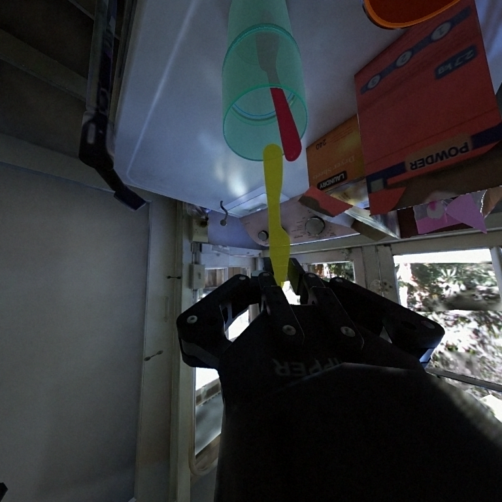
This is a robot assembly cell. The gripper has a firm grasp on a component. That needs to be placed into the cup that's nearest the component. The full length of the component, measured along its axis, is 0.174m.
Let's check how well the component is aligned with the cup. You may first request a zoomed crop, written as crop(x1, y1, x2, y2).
crop(180, 50, 390, 260)
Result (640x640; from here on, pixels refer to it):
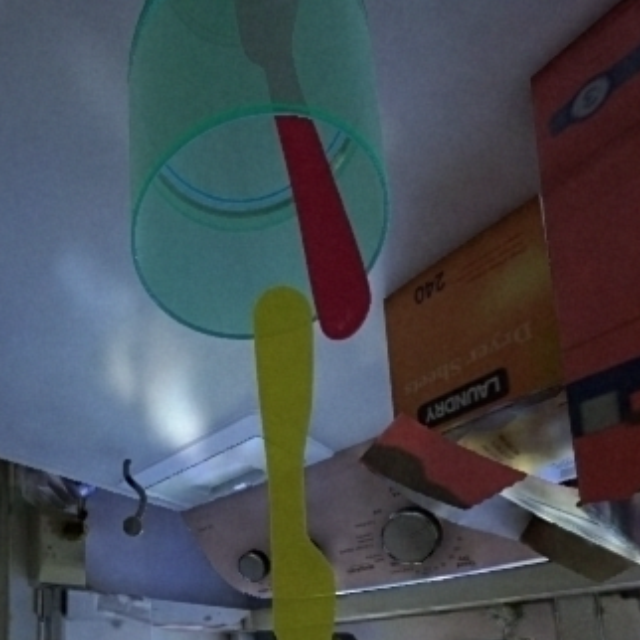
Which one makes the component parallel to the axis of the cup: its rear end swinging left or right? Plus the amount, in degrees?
1 deg right
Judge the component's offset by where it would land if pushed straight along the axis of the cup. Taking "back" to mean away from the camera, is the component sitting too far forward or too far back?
too far back
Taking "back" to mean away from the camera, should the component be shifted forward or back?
forward
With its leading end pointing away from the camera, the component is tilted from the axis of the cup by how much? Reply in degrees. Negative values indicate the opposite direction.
-5
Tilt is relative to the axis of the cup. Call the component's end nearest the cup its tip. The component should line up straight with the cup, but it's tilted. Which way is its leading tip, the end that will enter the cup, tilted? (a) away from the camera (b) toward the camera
b
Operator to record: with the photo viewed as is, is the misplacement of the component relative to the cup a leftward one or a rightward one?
Rightward
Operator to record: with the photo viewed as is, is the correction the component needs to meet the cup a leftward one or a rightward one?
Leftward
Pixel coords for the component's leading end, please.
[281, 287]
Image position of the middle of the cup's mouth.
[257, 253]
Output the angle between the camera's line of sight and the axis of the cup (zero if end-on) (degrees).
46
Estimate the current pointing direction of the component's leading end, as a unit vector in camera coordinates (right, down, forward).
[-0.03, -1.00, 0.06]
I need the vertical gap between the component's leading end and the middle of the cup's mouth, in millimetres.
0.3
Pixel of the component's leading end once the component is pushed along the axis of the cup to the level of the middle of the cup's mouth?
[281, 286]
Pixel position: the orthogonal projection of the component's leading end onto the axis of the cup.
[258, 253]
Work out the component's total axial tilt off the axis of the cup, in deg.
5
